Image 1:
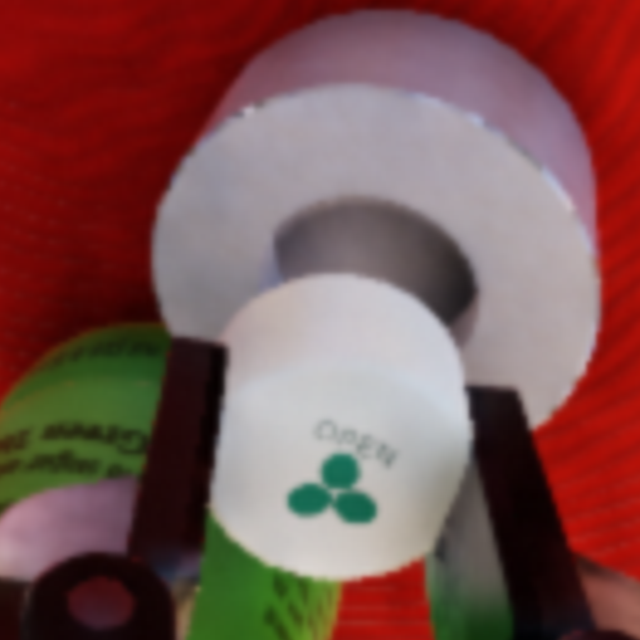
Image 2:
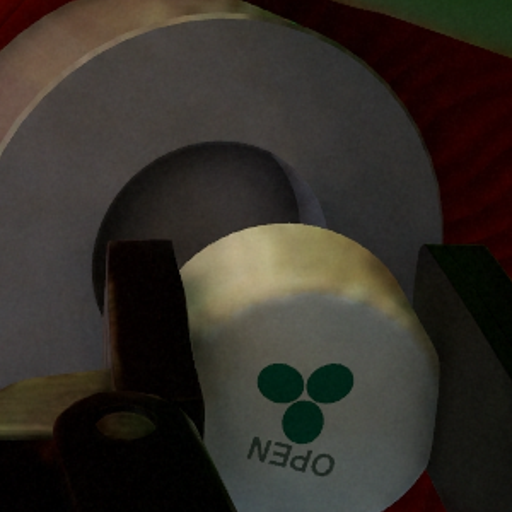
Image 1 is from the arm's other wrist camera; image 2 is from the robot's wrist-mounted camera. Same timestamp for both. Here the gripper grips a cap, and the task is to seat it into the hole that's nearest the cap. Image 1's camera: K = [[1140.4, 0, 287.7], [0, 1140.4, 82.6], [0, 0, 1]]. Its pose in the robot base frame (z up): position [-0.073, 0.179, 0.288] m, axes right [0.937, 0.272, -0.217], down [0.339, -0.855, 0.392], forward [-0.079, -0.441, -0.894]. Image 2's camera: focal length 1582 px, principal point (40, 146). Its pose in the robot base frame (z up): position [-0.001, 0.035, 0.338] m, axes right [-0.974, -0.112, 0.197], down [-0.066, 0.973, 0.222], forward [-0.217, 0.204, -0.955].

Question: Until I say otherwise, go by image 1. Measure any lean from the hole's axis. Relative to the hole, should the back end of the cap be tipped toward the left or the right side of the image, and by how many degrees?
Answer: Toward the left side, 11 degrees

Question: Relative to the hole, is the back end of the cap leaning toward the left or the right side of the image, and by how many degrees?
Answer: Toward the right side, 11 degrees

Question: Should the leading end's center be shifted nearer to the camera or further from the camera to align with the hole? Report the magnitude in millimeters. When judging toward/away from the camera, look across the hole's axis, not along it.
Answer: Further, 3 mm

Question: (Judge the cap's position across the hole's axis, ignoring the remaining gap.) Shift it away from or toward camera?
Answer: Away

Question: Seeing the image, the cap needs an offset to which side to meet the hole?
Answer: The right

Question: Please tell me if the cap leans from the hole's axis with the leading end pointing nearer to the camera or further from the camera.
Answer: Further

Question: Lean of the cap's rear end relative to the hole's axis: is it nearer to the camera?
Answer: Yes
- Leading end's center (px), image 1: (334, 378)
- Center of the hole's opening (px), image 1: (365, 294)
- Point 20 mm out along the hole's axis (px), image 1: (340, 384)
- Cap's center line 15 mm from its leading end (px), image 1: (337, 462)
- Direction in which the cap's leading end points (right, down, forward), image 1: [0.02, -0.36, 0.93]
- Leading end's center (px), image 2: (278, 344)
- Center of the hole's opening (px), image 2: (212, 261)
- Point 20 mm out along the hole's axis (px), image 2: (264, 312)
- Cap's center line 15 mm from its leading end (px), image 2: (300, 404)
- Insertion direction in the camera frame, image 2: [-0.20, -0.22, 0.95]
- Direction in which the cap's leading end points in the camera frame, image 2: [-0.01, -0.30, 0.95]
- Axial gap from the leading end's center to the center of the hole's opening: 23 mm
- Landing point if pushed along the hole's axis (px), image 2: (217, 283)
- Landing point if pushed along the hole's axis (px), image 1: (364, 275)
